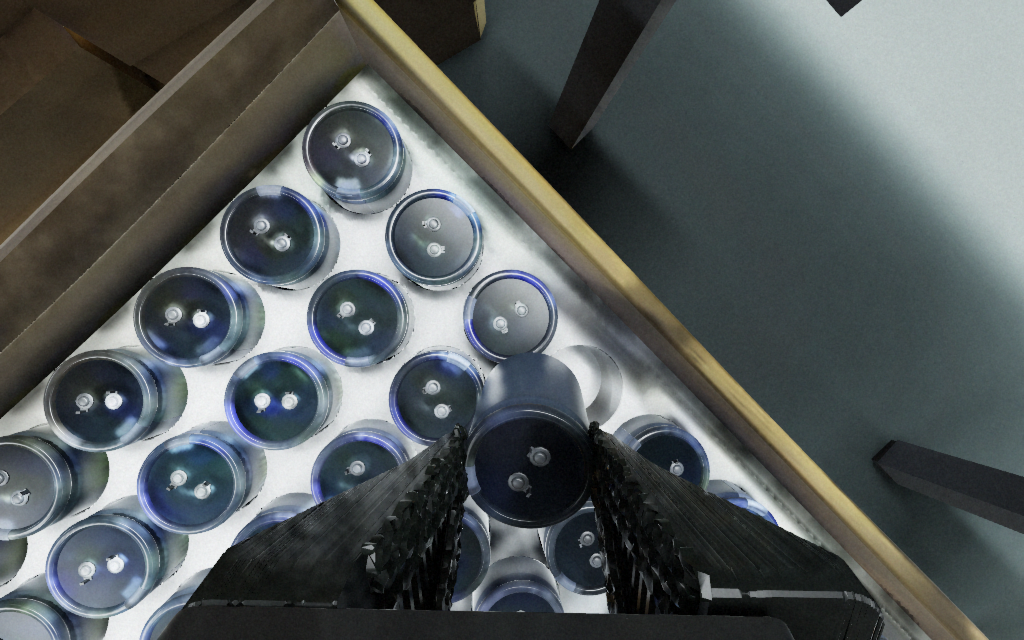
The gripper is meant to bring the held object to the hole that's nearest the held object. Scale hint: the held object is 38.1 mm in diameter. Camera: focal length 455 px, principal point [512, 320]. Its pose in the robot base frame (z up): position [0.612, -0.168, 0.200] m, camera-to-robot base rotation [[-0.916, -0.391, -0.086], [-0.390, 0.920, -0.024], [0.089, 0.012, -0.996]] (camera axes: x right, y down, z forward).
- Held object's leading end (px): [531, 398]
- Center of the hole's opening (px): [579, 388]
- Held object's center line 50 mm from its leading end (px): [528, 471]
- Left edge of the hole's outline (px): [535, 389]
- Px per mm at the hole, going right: 2.2
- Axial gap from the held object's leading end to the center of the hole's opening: 27 mm
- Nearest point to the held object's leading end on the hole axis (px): [596, 400]

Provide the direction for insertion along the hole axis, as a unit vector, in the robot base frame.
[0.00, 0.00, -1.00]

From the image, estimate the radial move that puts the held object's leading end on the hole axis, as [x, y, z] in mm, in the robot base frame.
[-23.8, -9.1, 0.0]

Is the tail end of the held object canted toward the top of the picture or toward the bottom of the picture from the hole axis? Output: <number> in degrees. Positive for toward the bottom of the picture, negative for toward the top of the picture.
13

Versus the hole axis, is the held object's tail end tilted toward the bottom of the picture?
Yes

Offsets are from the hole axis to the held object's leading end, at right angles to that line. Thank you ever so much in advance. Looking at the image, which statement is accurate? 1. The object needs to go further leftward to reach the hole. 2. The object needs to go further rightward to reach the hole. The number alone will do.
2

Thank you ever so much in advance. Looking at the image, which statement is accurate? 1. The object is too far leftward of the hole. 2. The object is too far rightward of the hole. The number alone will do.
1

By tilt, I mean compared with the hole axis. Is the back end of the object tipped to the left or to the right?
left

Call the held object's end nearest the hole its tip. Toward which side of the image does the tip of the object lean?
Right

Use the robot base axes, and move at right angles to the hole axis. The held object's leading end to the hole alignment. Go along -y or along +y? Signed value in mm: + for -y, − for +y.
9

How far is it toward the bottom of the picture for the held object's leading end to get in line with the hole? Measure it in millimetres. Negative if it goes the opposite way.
1

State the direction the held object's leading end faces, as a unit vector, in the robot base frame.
[-0.04, -0.26, -0.96]

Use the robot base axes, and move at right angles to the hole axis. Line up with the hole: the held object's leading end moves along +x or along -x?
-x
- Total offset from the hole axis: 25 mm
